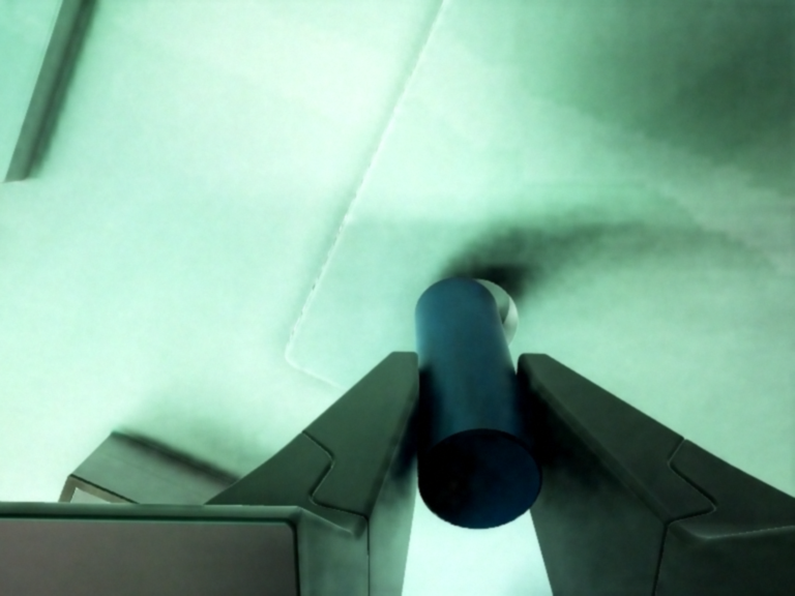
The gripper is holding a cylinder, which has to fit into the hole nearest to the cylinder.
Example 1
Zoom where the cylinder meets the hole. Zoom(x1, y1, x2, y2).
zoom(290, 130, 610, 450)
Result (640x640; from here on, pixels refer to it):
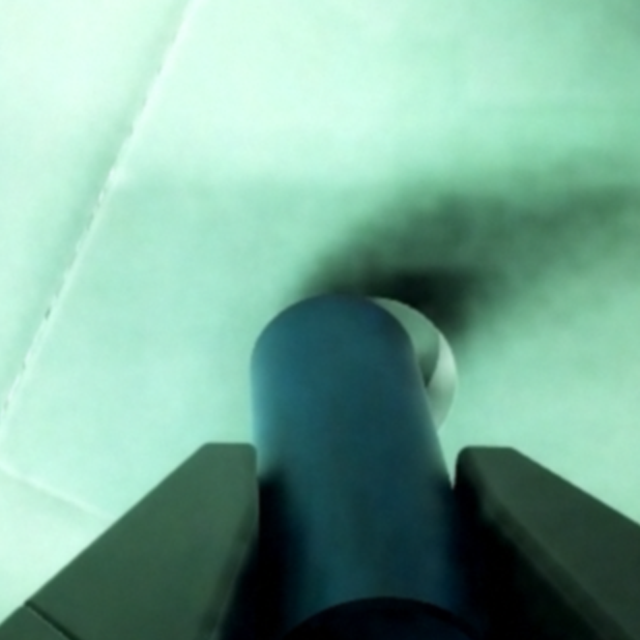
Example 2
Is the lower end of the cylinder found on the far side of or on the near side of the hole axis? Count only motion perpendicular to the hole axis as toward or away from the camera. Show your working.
Leading end at (332, 369), hole at (367, 382)
Gap along the axis ≈ 4.1 mm
Pushed straight in, it lands at (331, 358)
Its miss has a component of 30.2 px to the near side
Scale that way ≈ 9.94 px/mm
Offset = 30.2 / 9.94 = 3.0 mm
Final answer: near side
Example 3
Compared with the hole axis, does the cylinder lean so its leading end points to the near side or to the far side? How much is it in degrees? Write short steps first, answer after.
Leading end at (332, 369)
30 mm back along its center line: (357, 542)
If it were straight, that would be at (347, 479)
The difference has a component of 65.7 px to the far side
At about 12.65 px/mm, that's 65.7 / 12.65 = 5.2 mm
Its tail end leans asin(5.2 / 30) = 10° that way, so its leading end points to the near side
Final answer: 10 degrees to the near side
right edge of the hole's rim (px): (454, 367)
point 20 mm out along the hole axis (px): (382, 449)
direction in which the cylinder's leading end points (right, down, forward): [0.01, -0.41, 0.91]
